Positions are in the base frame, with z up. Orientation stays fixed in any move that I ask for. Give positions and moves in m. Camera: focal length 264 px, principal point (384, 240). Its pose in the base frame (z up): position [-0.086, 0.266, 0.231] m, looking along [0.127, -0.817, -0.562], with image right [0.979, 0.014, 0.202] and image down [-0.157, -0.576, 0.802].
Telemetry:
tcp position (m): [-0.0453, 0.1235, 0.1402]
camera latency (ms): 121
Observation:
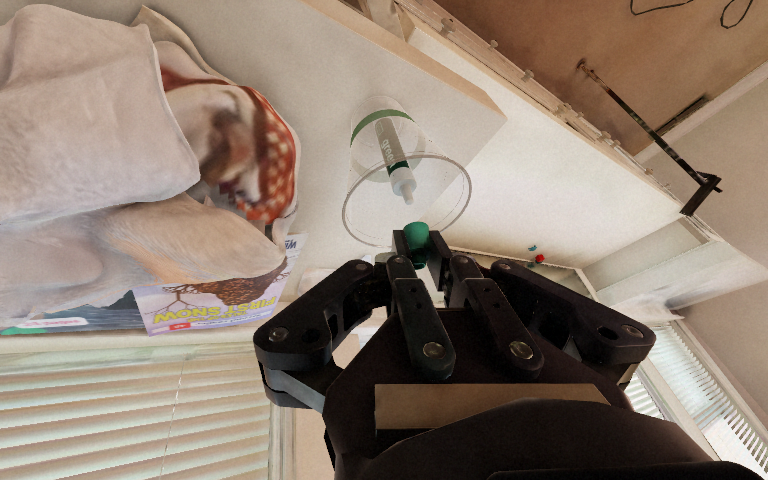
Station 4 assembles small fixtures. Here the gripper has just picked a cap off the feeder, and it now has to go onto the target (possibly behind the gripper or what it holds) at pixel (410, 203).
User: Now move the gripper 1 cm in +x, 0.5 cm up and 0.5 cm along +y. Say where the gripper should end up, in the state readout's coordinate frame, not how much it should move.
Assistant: [-0.0353, 0.1285, 0.1452]
